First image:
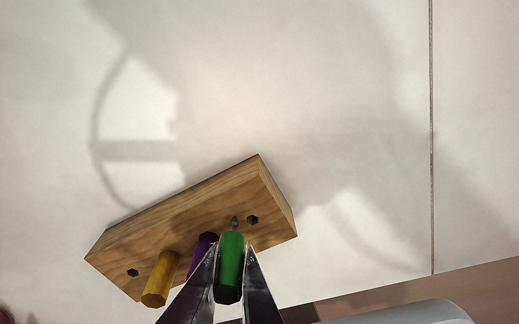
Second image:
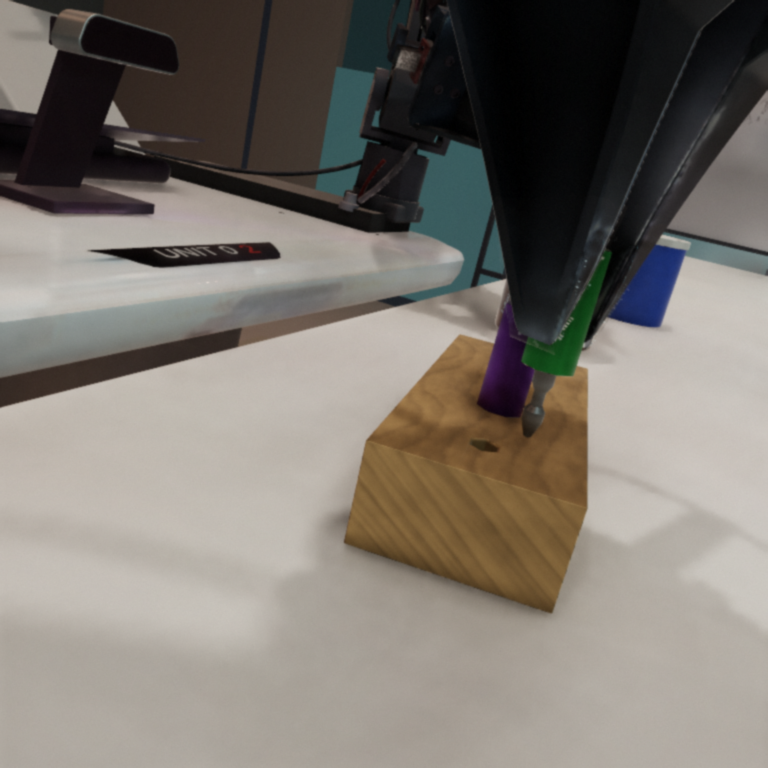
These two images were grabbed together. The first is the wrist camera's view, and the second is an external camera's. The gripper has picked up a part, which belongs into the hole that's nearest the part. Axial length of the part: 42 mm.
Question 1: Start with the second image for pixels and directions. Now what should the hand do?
Shift the part 8.0 mm to the left and 5.3 mm toward the viewer. Then slide it straight in.
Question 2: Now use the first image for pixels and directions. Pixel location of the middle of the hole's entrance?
(252, 220)
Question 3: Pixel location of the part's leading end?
(234, 216)
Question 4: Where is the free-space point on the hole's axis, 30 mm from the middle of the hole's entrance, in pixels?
(251, 268)
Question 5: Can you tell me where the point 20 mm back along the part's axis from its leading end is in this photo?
(231, 247)
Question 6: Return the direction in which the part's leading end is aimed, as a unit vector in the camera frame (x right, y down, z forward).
[-0.01, -0.45, 0.89]
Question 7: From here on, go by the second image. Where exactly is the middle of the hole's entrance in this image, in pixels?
(484, 444)
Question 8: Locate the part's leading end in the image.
(526, 436)
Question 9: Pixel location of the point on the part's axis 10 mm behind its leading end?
(539, 393)
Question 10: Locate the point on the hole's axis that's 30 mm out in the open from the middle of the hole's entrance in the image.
(522, 309)
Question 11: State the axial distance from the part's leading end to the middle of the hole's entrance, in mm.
2.5
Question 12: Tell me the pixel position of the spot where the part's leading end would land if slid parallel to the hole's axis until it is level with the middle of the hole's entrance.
(523, 447)
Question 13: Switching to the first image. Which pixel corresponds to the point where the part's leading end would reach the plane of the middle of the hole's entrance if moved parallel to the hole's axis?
(235, 213)
